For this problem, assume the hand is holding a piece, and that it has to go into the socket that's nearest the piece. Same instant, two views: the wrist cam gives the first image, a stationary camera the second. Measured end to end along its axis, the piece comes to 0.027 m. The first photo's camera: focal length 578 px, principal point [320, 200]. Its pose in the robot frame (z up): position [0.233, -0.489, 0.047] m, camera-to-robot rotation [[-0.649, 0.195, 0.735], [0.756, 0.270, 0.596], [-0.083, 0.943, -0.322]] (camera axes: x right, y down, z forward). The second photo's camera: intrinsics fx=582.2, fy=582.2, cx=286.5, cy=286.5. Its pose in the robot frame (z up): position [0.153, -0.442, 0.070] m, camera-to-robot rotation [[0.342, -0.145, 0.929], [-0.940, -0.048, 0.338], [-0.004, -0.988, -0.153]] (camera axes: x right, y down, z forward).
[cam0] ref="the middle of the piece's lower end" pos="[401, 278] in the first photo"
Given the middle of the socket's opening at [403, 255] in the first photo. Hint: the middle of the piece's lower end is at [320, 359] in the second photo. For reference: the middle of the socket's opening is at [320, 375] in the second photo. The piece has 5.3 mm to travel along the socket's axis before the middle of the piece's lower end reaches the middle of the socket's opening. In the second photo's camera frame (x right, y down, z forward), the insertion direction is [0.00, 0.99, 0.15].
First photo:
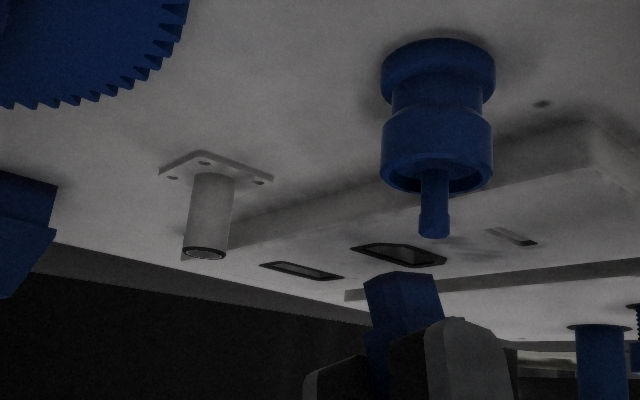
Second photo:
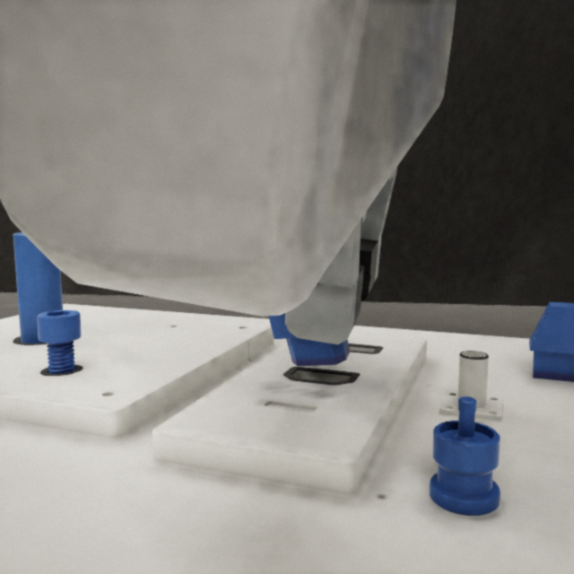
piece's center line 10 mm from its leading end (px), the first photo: [413, 321]
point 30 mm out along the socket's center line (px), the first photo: [398, 392]
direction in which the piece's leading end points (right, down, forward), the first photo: [-0.20, -0.89, 0.42]
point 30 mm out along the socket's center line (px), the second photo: [320, 280]
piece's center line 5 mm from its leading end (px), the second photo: [316, 344]
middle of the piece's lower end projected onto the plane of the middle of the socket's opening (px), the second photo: [319, 375]
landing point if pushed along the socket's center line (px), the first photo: [402, 256]

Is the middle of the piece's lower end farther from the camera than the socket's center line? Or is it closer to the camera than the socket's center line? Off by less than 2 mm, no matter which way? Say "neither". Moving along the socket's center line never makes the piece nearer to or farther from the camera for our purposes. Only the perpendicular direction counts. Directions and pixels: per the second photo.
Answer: neither

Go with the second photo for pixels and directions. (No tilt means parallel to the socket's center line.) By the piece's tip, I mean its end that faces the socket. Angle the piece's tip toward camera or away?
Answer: toward

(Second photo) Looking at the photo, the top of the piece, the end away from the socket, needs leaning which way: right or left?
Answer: right

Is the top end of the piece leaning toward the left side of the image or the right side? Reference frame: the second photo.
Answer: Left side

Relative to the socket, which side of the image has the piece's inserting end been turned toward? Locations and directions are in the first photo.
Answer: Left

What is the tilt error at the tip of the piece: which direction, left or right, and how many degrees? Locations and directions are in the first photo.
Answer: Left, 16.8°

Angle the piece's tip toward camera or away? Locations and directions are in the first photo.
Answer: toward

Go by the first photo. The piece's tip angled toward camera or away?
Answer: away
